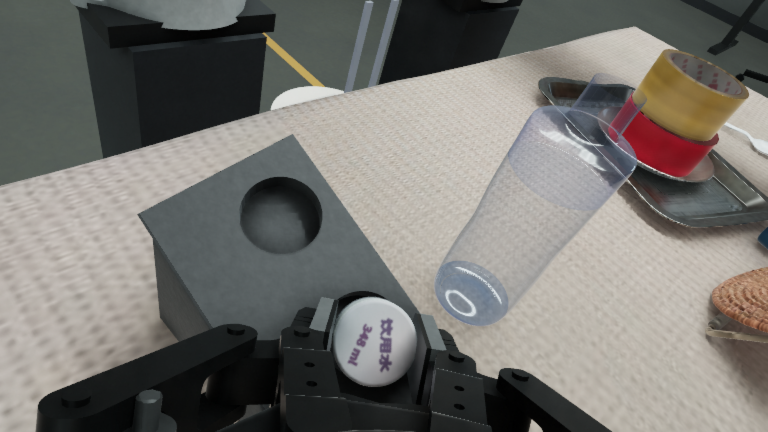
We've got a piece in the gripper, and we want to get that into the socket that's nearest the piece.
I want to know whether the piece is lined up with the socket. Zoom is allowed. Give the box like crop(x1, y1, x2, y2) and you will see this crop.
crop(280, 260, 440, 420)
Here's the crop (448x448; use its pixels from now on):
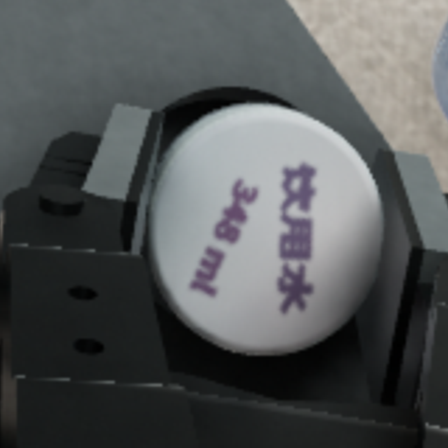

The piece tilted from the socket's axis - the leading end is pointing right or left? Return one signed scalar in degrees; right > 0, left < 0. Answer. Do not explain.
9

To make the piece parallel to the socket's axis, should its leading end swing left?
Yes

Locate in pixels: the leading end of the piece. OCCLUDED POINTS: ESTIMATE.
(256, 216)

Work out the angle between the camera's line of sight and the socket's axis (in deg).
12°

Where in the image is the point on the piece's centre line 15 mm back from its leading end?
(262, 224)

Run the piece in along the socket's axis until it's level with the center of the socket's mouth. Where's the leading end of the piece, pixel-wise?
(246, 220)

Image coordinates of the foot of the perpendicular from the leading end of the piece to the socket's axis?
(243, 201)

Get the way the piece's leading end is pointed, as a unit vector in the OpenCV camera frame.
[-0.07, 0.18, 0.98]

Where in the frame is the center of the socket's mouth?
(234, 205)

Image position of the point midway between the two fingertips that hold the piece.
(259, 213)

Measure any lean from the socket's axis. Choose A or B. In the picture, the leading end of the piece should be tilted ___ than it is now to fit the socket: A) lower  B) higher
A

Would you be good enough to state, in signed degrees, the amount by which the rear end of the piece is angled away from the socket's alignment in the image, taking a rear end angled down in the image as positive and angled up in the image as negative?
+9°

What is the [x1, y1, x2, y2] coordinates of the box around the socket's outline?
[114, 86, 348, 331]

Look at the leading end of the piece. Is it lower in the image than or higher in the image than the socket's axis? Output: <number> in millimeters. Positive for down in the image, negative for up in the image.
2.0

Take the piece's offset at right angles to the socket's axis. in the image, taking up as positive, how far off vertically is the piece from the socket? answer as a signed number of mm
-2.0 mm
